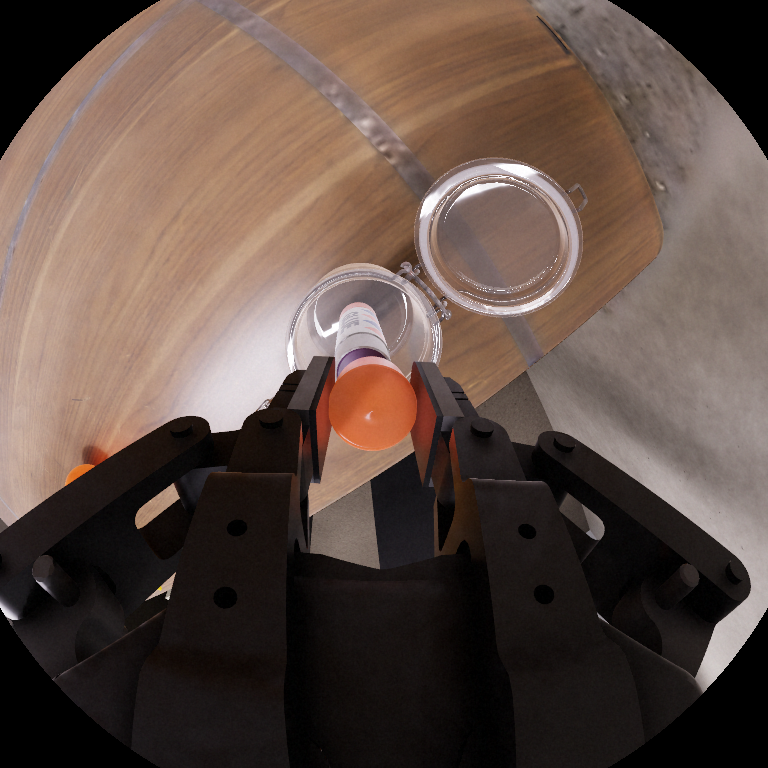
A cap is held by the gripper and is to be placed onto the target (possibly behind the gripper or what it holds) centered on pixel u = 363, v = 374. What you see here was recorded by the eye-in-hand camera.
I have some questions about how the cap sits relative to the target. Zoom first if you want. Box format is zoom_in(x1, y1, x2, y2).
zoom_in(280, 330, 440, 490)
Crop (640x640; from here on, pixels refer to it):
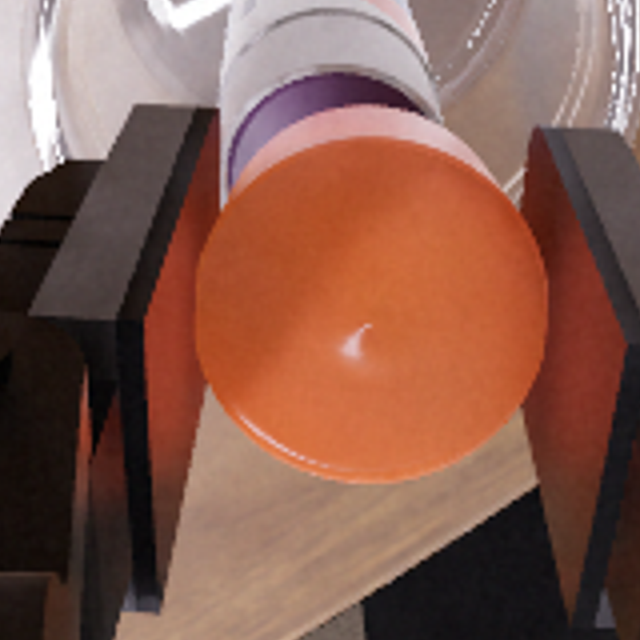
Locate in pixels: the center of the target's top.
(335,177)
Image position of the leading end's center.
(365,251)
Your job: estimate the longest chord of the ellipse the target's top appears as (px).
238 px
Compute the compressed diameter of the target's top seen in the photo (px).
217 px
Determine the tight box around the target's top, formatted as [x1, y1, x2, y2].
[216, 64, 453, 281]
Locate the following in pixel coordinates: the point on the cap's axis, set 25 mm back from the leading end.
(371,321)
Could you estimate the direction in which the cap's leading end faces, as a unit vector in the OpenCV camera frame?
[-0.06, -0.17, 0.98]
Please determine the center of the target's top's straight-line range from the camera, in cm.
12.9 cm
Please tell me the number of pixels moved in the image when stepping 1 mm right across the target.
9.5
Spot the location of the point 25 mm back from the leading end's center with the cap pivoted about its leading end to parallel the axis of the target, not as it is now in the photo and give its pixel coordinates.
(388,402)
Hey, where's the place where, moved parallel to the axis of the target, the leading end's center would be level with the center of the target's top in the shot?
(354,180)
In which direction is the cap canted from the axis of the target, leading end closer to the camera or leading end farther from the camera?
Farther
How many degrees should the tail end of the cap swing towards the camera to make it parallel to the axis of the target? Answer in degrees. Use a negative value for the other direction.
-15
